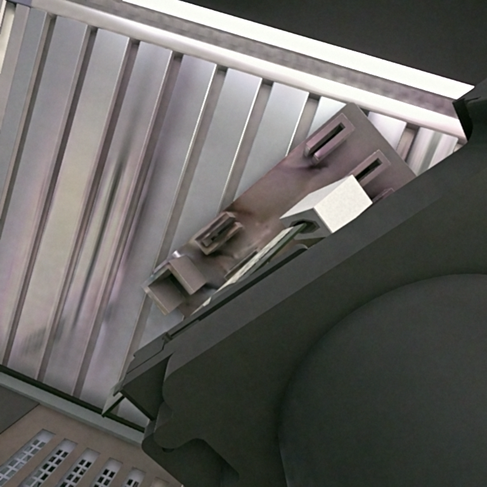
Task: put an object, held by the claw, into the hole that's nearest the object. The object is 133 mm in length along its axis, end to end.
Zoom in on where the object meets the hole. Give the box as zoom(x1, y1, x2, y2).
zoom(190, 120, 360, 290)
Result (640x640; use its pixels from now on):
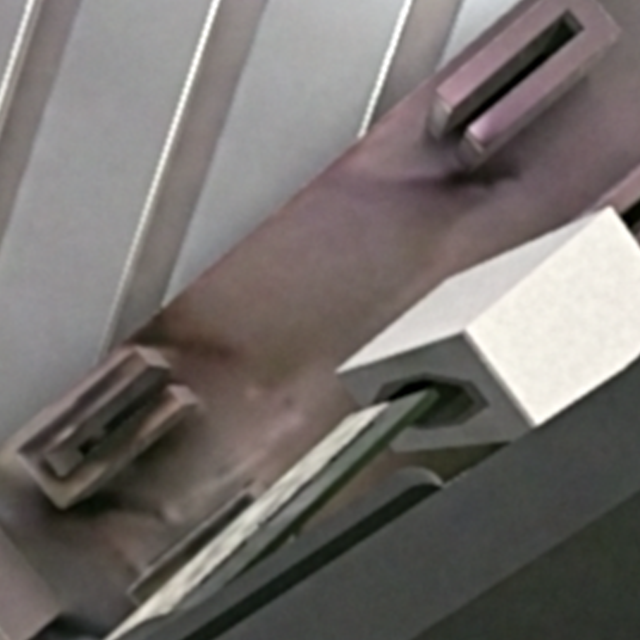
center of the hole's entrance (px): [422, 403]
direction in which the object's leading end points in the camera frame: [0.71, -0.64, 0.29]
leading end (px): [388, 407]
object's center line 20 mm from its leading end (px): [302, 487]
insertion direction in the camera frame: [0.76, -0.62, 0.18]

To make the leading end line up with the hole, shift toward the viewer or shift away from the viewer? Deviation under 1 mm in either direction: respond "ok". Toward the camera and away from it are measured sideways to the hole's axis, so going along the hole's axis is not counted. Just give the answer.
away

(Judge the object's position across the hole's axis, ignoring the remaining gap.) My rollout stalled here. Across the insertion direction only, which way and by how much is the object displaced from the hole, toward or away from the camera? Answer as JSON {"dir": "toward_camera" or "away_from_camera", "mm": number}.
{"dir": "toward_camera", "mm": 14}
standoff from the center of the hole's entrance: 10 mm
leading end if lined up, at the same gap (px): [379, 439]
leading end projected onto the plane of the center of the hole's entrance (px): [434, 369]

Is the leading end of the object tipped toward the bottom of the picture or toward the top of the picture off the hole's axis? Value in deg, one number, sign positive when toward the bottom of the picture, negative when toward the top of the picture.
-3

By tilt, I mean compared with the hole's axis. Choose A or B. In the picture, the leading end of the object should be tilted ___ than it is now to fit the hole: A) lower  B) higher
A

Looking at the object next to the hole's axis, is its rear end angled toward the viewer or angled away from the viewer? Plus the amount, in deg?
6 degrees toward
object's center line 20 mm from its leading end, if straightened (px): [295, 485]
